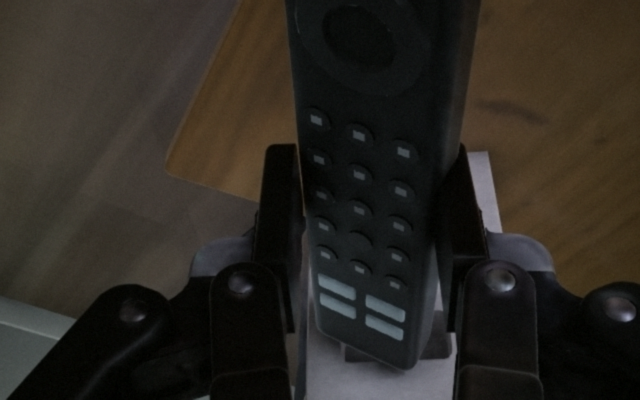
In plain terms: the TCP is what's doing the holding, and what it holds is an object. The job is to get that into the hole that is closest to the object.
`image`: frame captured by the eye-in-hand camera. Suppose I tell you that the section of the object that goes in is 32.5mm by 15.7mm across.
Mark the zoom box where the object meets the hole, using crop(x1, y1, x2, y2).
crop(210, 50, 560, 400)
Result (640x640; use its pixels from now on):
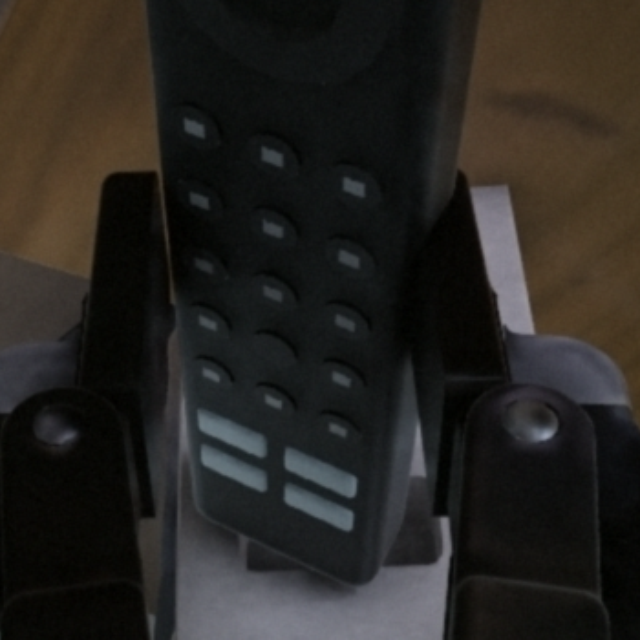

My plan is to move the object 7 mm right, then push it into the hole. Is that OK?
No. Tilt the object's tail end 4° left, pivoting on its leading end. Roll it 28° counterclockwise, as seen from its tail end. Then make that move, and guide it straight in.

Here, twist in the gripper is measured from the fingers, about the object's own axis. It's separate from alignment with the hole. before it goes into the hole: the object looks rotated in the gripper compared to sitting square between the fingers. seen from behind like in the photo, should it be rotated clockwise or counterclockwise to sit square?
counterclockwise

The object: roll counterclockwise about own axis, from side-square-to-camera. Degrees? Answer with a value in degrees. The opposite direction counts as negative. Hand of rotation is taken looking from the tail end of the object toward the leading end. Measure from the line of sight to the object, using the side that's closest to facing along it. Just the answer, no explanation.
-24

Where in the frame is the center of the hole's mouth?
(338, 523)

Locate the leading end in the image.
(298, 521)

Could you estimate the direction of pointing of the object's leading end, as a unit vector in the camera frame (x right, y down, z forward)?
[0.04, 0.62, 0.78]

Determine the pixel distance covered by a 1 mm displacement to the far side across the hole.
5.4

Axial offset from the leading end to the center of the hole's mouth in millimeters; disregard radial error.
1 mm

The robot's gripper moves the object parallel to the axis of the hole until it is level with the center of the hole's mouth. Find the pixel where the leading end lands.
(298, 524)
